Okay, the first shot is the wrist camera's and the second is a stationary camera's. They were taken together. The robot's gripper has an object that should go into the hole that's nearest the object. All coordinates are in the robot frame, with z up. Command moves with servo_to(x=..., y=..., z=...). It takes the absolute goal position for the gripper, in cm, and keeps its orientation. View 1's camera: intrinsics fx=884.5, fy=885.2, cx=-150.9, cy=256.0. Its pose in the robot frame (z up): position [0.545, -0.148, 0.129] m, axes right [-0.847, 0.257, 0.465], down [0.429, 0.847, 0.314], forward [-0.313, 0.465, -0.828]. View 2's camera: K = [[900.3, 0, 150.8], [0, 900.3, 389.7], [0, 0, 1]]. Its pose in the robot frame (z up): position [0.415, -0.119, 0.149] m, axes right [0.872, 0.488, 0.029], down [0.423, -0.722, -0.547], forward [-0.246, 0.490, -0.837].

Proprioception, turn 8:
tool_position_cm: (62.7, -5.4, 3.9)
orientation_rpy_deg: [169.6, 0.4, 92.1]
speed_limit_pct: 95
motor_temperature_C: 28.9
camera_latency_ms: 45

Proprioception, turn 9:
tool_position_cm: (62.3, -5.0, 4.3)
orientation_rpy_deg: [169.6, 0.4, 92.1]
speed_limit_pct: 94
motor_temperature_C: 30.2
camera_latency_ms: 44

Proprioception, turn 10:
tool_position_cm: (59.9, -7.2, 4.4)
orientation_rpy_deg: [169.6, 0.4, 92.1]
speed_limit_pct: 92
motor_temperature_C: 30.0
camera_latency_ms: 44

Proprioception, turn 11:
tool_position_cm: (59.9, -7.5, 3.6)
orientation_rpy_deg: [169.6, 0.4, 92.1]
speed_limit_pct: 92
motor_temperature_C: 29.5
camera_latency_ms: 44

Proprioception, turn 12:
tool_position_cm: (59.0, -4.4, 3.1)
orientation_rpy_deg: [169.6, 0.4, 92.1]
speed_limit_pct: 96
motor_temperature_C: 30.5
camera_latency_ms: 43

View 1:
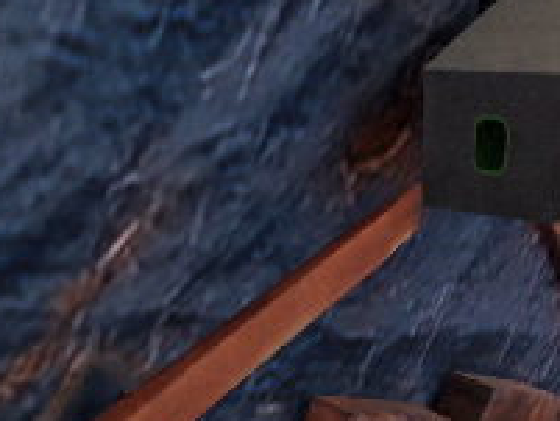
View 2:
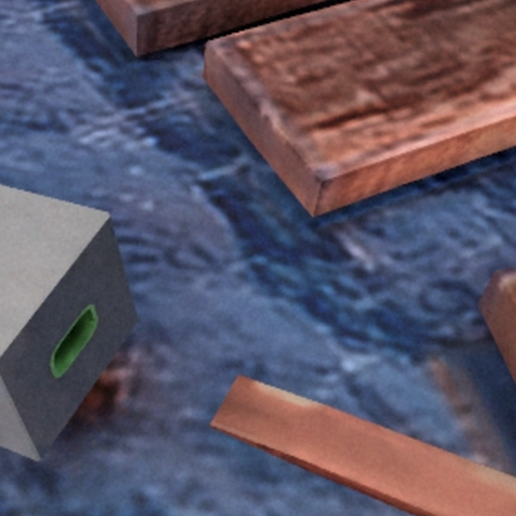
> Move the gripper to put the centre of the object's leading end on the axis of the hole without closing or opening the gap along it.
servo_to(x=58.9, y=-4.5, z=3.4)
